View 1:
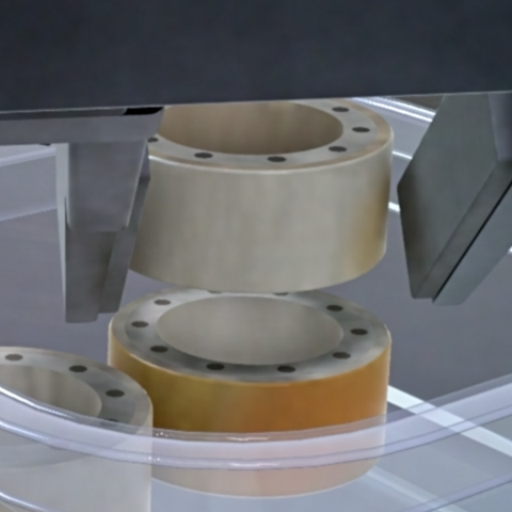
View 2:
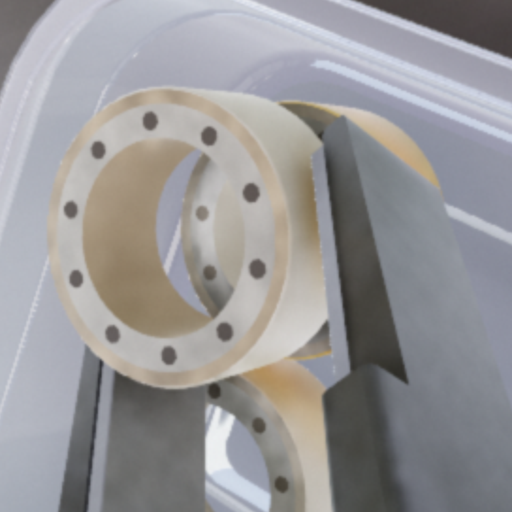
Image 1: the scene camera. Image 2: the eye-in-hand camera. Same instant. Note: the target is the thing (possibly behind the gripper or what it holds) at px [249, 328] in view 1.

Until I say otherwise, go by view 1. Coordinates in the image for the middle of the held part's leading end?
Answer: (242, 242)
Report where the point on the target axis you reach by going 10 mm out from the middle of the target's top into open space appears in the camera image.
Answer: (251, 263)
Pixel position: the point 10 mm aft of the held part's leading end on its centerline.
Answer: (244, 176)
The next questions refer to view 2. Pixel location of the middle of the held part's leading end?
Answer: (230, 230)
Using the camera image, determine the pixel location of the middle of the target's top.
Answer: (284, 230)
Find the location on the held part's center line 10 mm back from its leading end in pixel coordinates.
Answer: (192, 234)
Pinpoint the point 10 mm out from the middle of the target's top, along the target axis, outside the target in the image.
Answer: (250, 232)
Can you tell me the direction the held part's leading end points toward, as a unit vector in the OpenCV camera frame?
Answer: [0.50, -0.02, 0.87]
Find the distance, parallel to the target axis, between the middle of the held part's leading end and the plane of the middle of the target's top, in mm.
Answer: 13 mm
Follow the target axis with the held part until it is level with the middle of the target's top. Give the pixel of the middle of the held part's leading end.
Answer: (274, 228)
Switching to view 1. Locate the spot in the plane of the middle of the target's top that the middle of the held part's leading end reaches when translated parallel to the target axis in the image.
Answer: (238, 324)
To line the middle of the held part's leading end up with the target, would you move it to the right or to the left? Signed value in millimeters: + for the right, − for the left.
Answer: 2
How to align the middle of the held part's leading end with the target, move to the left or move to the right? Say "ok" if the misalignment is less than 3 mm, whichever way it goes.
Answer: ok
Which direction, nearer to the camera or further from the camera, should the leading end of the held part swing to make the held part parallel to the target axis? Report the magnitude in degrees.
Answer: 1° nearer
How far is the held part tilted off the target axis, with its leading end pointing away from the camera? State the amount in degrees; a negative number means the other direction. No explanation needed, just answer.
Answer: 1
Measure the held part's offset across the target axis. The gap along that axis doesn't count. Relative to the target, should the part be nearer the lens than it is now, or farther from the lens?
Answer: Nearer
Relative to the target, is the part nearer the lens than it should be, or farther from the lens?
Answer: Farther
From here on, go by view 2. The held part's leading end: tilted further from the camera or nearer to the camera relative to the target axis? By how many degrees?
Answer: 1° further
